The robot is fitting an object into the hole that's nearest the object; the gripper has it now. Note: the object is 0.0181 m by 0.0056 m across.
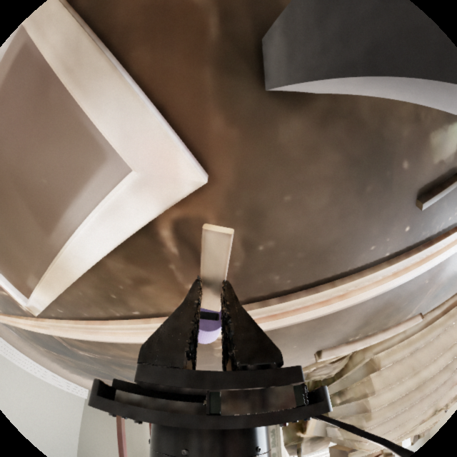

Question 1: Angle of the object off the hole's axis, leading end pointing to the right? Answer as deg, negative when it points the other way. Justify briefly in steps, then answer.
Leading end at [210, 307]
50 mm back along its center line: [214, 266]
If it were straight, that would be at [220, 268]
The difference has a component of 6.7 px to the left
At about 1.5 px/mm, that's 6.7 / 1.5 = 4.5 mm
Its tail end leans asin(4.5 / 50) = 5° that way, so its leading end points to the right
Answer: +5

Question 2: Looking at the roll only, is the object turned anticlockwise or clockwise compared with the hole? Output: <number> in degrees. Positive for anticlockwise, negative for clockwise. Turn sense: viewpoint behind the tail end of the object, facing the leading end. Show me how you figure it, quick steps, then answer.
Across its leading end, its midline runs from [200, 304] to [220, 309]
Matched to the hole, that would run from [199, 306] to [221, 307]
So it's rolled about 11° clockwise
Answer: -11

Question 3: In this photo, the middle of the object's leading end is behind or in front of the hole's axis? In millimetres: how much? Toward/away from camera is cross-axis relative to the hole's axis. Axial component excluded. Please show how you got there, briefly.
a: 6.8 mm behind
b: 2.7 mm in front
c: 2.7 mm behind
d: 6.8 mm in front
Leading end at [210, 307], hole at [207, 315]
Gap along the axis ≈ 20.5 mm
Pushed straight in, it lands at [207, 318]
Its miss has a component of 2.5 px toward the viewer
Scale that way ≈ 0.91 px/mm
Offset = 2.5 / 0.91 = 2.7 mm
Answer: b

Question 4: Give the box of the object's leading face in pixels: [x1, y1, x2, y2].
[199, 302, 221, 312]

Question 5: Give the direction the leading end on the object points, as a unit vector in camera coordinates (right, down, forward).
[-0.12, 0.82, 0.56]

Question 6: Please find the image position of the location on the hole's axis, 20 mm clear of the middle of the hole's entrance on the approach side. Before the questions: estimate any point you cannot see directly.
[210, 304]

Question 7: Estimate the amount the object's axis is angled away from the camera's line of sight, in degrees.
33 deg
